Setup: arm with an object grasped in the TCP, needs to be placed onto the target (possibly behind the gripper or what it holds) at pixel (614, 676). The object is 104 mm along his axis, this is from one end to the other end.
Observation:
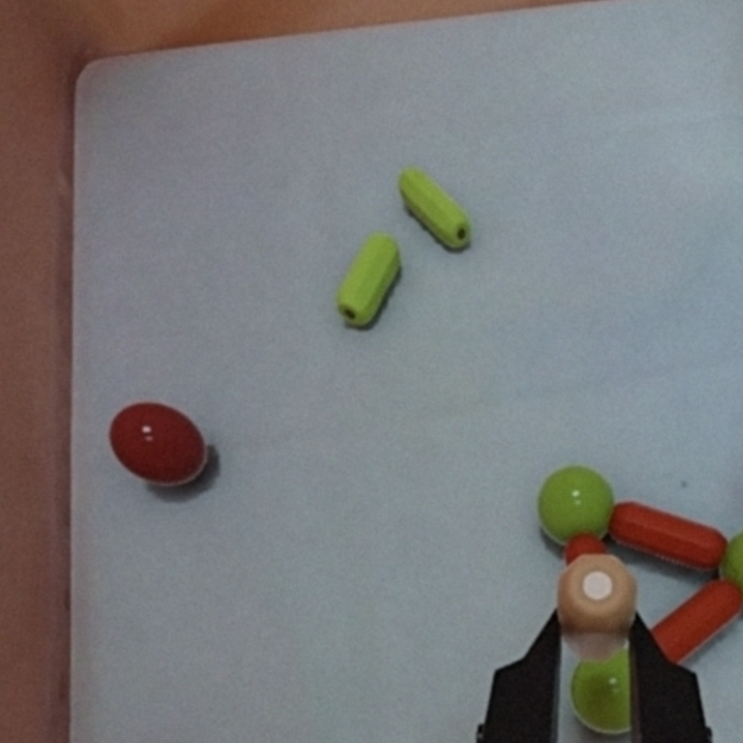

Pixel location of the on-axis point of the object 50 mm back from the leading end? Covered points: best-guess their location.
(595, 616)
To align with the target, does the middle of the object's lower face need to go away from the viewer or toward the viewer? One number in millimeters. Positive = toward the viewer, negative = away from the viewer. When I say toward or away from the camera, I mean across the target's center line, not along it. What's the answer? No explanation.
2.3
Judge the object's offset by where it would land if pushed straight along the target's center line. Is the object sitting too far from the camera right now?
Yes
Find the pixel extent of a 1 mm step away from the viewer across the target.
2.6
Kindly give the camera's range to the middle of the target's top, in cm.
21.6 cm
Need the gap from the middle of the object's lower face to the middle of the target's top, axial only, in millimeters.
18.2 mm
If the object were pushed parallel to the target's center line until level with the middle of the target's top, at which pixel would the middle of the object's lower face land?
(593, 668)
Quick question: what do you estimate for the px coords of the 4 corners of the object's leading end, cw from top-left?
(551, 650), (596, 610), (637, 653), (592, 694)
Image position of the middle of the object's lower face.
(594, 652)
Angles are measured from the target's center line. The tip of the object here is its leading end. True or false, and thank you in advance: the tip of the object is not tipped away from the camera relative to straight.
False
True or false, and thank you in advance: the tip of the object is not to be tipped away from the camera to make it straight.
True
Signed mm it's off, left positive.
8.1 mm
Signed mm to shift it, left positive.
-8.1 mm
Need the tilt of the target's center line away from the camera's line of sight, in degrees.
17°
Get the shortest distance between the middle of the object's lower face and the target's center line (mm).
8.4 mm
